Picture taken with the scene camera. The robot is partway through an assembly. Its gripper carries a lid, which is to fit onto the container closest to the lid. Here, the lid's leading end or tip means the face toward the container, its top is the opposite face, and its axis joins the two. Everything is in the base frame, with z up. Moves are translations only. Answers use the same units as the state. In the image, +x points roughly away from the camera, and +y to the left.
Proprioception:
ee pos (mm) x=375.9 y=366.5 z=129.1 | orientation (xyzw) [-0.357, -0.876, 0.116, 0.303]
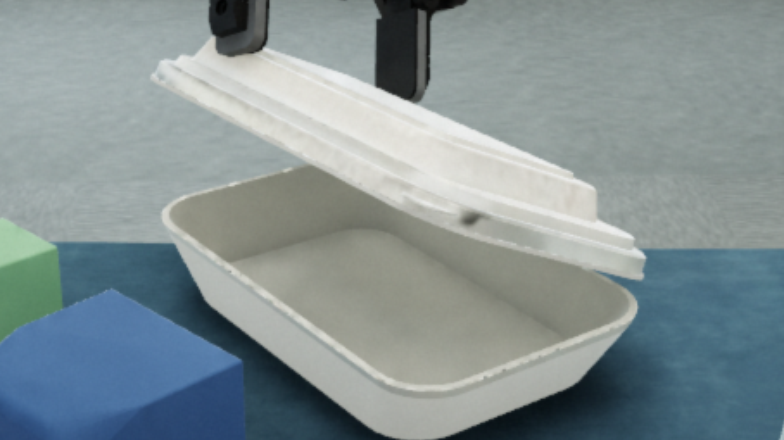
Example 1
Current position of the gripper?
x=375.9 y=366.5 z=129.1
